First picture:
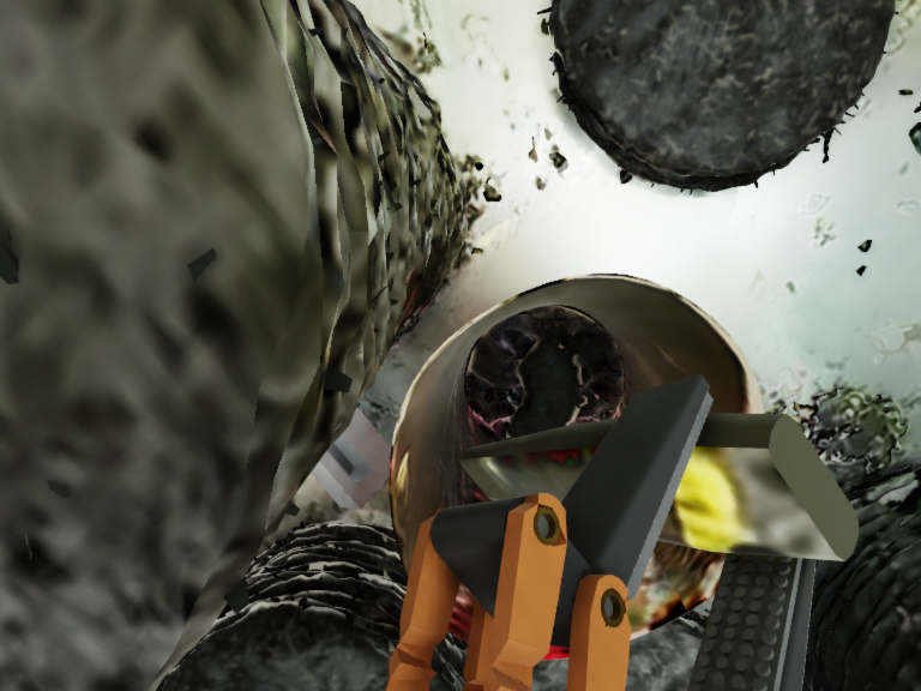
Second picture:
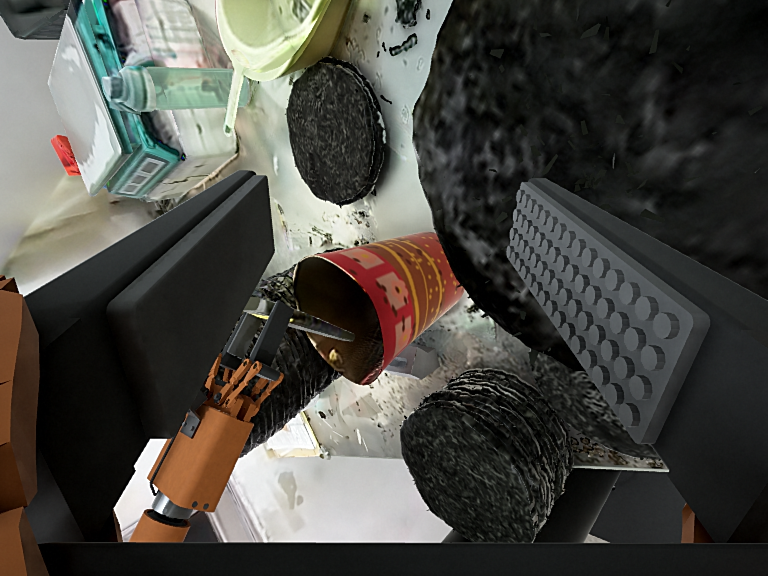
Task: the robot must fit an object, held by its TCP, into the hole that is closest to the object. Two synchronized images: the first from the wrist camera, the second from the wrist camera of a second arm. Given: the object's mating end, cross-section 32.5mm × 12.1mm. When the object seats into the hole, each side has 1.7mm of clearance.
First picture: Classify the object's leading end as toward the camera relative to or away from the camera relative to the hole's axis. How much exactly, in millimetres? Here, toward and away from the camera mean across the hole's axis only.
Away, 7 mm

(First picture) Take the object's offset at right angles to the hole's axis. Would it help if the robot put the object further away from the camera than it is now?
No

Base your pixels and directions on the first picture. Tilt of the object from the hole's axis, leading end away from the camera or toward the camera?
Away

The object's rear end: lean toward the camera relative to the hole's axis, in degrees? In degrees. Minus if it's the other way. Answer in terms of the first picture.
5.7

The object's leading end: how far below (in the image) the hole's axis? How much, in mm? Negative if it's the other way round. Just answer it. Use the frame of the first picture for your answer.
11

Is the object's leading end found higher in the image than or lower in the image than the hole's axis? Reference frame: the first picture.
Lower
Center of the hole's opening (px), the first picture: (348, 457)
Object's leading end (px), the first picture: (481, 473)
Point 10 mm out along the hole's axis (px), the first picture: (354, 456)
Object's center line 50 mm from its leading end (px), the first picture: (549, 476)
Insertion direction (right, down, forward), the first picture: [-0.57, 0.18, 0.80]
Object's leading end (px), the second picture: (347, 337)
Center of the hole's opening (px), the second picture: (397, 361)
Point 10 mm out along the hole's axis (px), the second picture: (393, 360)
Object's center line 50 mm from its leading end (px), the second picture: (319, 327)
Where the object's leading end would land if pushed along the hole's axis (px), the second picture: (403, 364)
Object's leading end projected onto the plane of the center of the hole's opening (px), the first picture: (357, 473)

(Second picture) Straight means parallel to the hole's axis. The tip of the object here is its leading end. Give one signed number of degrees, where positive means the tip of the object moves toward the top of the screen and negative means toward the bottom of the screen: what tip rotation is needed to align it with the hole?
-5.4
